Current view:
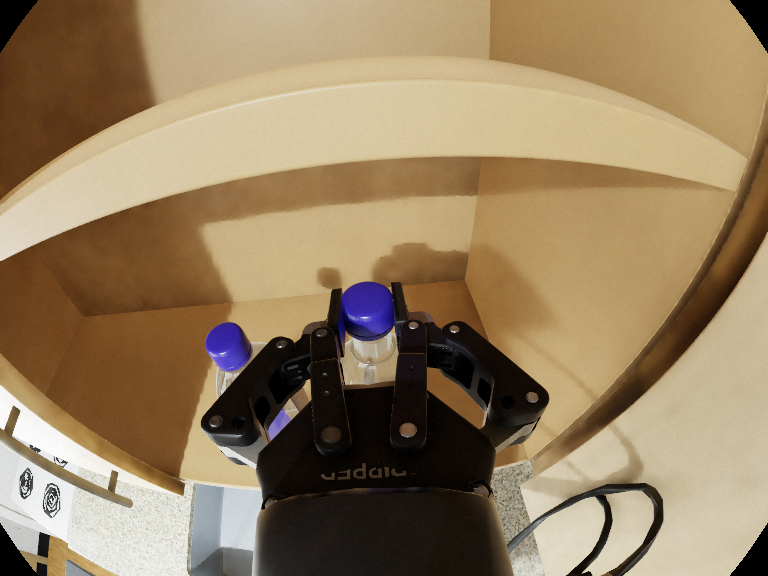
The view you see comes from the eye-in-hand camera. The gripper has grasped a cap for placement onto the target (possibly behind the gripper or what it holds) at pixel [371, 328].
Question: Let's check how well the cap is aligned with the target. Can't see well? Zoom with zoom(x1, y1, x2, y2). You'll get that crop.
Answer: zoom(320, 280, 420, 380)
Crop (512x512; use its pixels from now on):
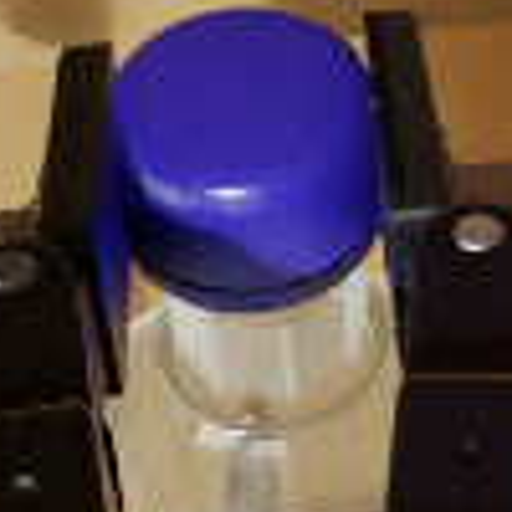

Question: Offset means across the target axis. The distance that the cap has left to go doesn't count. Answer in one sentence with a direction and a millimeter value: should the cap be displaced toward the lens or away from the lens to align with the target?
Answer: It should be displaced 4.5 mm away from the lens.

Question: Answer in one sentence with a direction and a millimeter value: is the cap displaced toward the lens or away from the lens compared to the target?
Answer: It is displaced 4.5 mm toward the lens.
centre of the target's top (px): (262, 248)
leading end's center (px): (252, 208)
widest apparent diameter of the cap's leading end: 264 px
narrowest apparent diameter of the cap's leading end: 199 px
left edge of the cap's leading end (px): (120, 224)
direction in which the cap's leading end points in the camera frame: [0.05, 0.73, 0.68]
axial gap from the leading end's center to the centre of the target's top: 13.0 mm
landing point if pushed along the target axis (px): (261, 277)
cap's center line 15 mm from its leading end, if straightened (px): (241, 119)
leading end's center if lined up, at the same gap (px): (254, 179)
